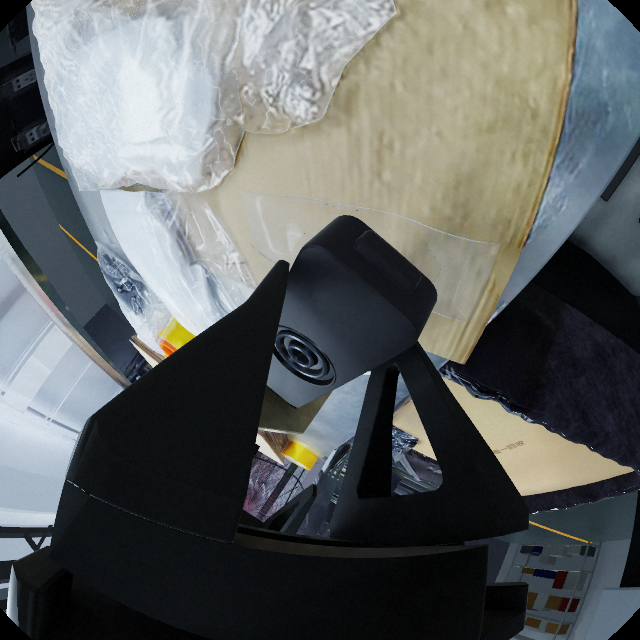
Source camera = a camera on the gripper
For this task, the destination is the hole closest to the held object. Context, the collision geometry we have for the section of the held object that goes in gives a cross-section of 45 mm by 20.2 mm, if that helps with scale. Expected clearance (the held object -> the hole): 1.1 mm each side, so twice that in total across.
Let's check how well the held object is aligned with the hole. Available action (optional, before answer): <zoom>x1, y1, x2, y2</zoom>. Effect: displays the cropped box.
<zoom>210, 170, 470, 430</zoom>
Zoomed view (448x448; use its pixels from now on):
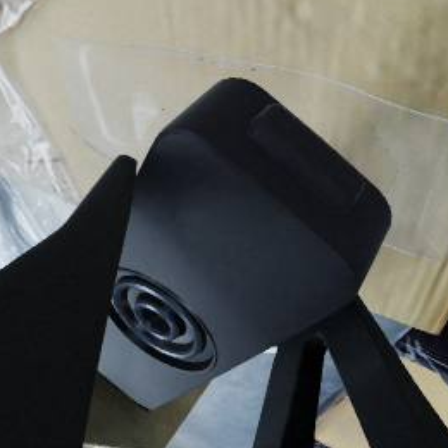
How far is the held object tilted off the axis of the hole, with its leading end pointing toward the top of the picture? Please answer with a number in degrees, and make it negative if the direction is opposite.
-1
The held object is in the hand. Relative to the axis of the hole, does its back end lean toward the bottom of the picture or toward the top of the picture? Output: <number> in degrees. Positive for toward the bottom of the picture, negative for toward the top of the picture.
-1
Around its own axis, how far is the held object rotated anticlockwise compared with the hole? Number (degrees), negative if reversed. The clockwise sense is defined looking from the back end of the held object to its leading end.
-1
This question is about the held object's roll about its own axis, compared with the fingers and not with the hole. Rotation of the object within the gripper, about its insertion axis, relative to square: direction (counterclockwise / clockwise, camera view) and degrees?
clockwise, 22°
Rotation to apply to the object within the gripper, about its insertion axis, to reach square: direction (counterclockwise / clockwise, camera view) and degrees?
counterclockwise, 22°
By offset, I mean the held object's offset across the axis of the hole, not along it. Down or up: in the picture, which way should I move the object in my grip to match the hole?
up
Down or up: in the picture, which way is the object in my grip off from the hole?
down
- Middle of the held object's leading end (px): (118,356)
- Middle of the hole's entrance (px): (118,353)
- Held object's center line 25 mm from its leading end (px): (135,338)
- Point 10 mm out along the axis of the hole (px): (124,347)
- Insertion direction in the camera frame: [-0.36, 0.39, 0.85]
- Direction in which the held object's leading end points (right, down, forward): [-0.36, 0.41, 0.84]
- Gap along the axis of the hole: 7.1 mm
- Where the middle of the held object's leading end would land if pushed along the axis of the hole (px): (113,360)
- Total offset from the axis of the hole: 3.1 mm
